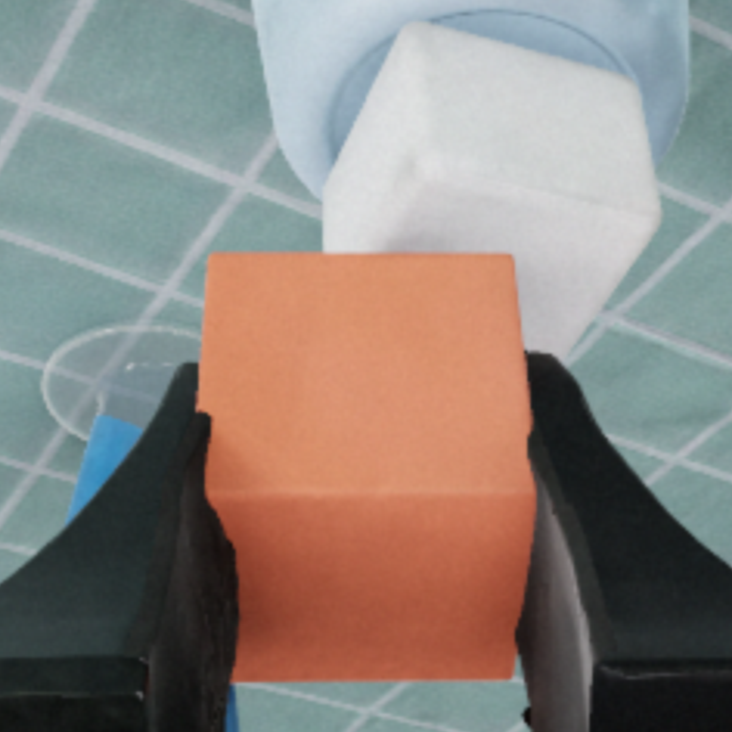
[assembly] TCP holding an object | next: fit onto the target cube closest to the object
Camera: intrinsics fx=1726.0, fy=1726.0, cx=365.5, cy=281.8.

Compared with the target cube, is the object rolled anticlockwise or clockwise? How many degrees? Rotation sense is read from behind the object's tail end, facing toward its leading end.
Anticlockwise, 19°
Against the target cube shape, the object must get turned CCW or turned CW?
CW
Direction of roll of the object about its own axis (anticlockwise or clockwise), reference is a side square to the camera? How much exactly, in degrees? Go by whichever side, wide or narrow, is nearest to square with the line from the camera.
Clockwise, 1°
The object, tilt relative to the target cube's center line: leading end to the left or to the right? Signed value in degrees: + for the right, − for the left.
0
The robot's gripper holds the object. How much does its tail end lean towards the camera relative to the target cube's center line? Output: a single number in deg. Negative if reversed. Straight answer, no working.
4
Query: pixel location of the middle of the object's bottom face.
(359, 353)
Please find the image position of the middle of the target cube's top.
(489, 282)
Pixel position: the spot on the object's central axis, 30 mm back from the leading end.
(362, 556)
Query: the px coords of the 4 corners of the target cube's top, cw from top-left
(417, 164), (667, 224), (552, 384), (323, 336)
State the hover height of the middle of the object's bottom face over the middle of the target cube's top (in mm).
11 mm
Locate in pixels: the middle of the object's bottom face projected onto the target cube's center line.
(496, 350)
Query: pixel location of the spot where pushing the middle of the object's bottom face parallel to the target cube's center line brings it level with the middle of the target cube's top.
(357, 286)
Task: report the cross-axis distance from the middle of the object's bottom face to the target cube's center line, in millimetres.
17 mm
